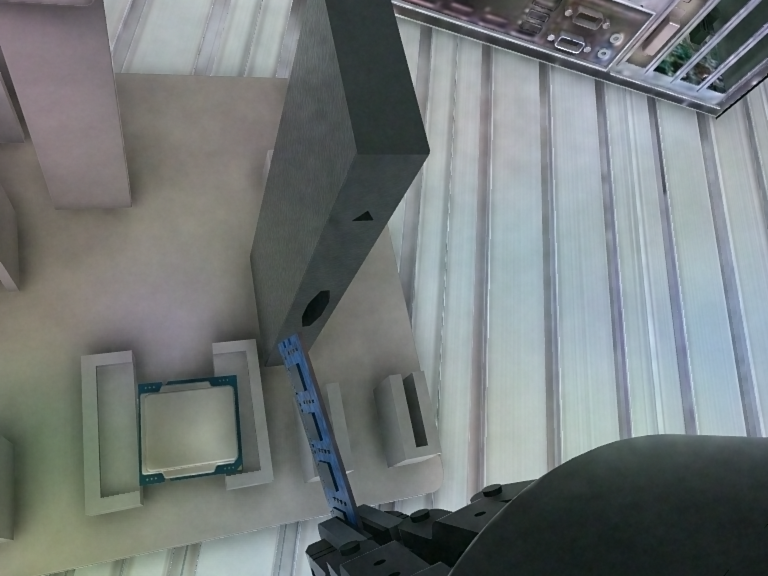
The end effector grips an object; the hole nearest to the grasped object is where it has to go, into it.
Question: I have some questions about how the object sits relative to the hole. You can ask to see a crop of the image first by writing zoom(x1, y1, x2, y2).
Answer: zoom(150, 216, 510, 576)
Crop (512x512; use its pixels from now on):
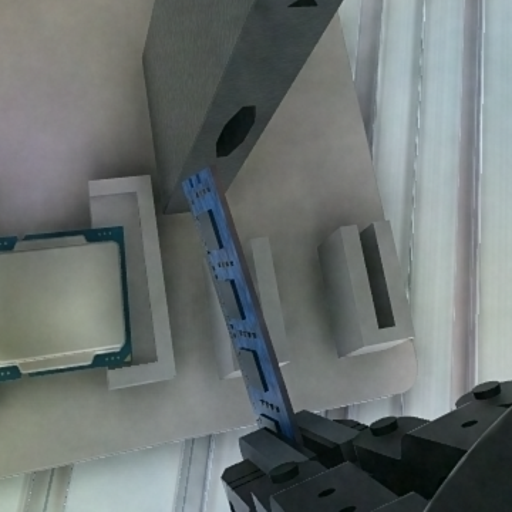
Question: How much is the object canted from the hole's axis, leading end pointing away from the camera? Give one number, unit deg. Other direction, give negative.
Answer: -14
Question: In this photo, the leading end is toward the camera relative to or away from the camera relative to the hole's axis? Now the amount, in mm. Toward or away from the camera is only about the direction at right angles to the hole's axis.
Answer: toward, 14.2 mm
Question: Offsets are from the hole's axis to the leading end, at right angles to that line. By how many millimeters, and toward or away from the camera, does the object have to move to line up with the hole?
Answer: 14.2 mm away from the camera.
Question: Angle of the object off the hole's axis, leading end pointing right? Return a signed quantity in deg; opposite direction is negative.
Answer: -8
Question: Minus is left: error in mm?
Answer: -9.5 mm
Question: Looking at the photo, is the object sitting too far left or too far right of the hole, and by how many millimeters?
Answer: Too far left, 9.5 mm
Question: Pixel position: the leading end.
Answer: (197, 174)
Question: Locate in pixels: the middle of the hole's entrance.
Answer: (234, 133)
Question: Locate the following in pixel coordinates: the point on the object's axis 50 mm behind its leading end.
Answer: (269, 403)
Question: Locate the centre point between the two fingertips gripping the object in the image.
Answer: (293, 477)
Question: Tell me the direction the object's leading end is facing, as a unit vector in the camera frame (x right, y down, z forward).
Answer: [-0.31, -0.95, 0.08]
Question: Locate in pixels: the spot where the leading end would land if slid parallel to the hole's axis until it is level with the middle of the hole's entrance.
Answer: (189, 119)
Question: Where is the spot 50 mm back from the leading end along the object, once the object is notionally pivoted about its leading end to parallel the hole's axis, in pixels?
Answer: (234, 419)
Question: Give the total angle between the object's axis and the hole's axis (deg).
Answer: 16°
